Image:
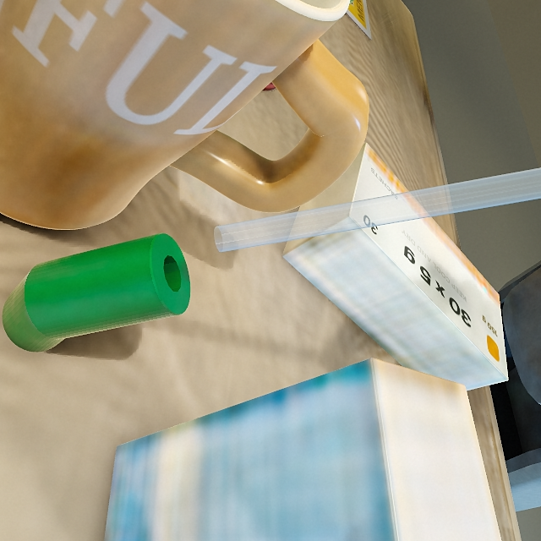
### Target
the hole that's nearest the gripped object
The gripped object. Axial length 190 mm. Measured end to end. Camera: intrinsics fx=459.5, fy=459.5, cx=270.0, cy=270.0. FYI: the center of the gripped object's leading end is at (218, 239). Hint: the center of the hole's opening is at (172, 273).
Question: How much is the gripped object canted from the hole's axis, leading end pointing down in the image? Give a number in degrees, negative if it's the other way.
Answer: -3

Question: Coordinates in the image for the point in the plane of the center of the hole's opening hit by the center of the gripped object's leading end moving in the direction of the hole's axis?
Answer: (165, 251)

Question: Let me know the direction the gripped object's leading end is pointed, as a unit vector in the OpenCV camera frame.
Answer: [-0.97, 0.15, 0.21]
